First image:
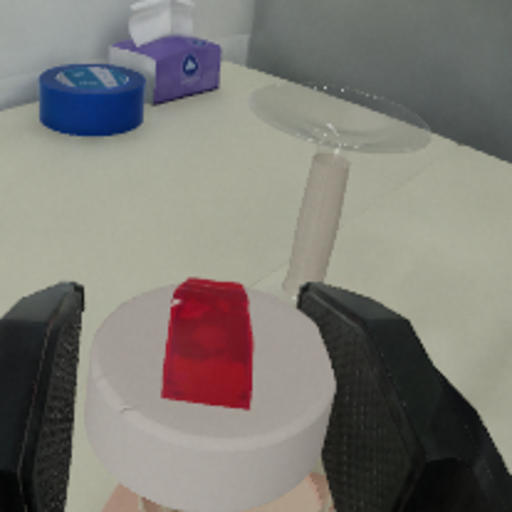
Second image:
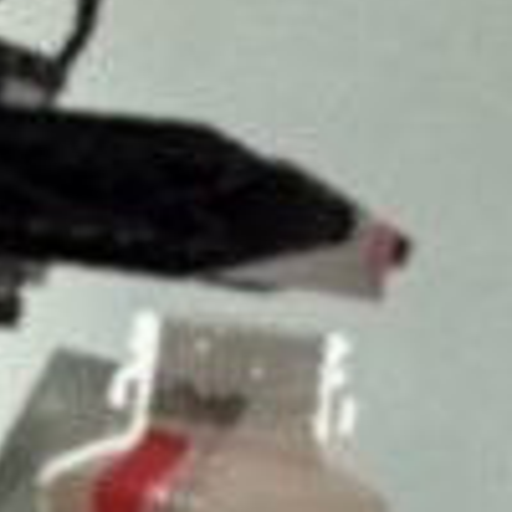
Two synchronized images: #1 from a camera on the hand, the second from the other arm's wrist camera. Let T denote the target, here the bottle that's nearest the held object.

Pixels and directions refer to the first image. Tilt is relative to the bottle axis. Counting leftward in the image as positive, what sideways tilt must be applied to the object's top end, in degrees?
-2°
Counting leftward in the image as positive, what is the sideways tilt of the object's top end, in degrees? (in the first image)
2°
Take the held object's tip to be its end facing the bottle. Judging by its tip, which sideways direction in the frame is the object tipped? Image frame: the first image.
Right
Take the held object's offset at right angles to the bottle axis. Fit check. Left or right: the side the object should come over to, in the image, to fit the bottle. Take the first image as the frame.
Right
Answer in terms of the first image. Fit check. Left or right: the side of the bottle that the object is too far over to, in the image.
Left
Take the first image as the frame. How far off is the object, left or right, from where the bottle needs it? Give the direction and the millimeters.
10.3 mm left
